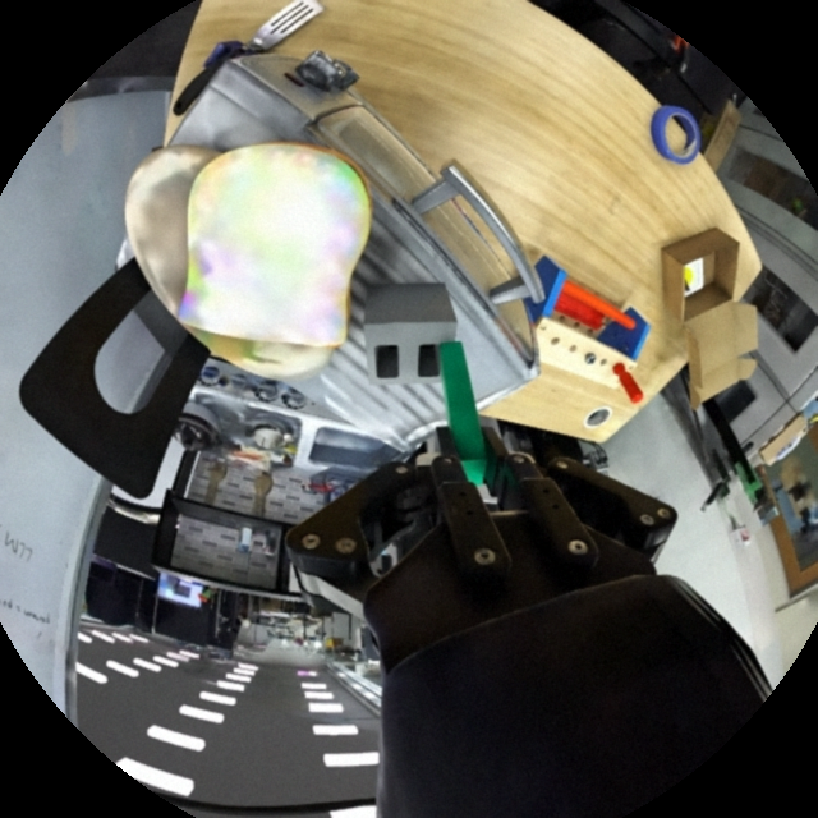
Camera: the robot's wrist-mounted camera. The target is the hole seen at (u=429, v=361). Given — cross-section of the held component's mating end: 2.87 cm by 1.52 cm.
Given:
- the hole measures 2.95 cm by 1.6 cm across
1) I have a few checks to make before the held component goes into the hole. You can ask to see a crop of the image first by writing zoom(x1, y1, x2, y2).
zoom(310, 270, 500, 460)
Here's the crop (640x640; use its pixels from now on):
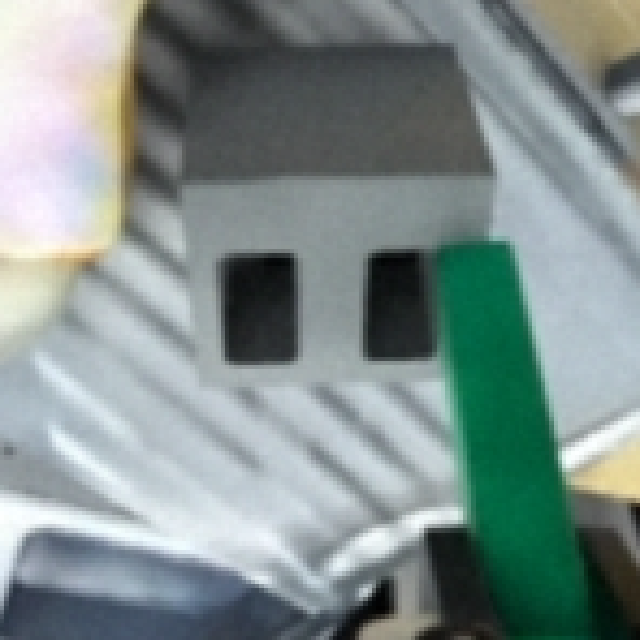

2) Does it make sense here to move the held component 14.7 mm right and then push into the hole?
No. That move goes the wrong way. Swing the held component's back end 2° right, pivoting on its leading end. Twist it 7° clockwise, as seen from its back end. Shift the held component 14.7 mm left. Then push it straight in.

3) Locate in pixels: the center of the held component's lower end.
(475, 296)

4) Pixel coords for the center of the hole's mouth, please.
(403, 308)

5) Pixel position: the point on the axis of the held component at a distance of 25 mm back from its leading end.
(490, 383)

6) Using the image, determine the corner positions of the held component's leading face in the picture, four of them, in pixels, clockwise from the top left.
(435, 244), (513, 238), (511, 345), (440, 350)

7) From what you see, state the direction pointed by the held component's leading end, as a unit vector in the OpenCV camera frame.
[-0.02, -0.76, 0.65]

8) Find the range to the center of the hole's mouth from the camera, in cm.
21.9 cm

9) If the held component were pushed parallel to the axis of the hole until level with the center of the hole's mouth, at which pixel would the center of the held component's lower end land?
(474, 293)

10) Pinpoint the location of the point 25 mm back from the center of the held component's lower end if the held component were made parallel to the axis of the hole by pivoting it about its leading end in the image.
(495, 382)
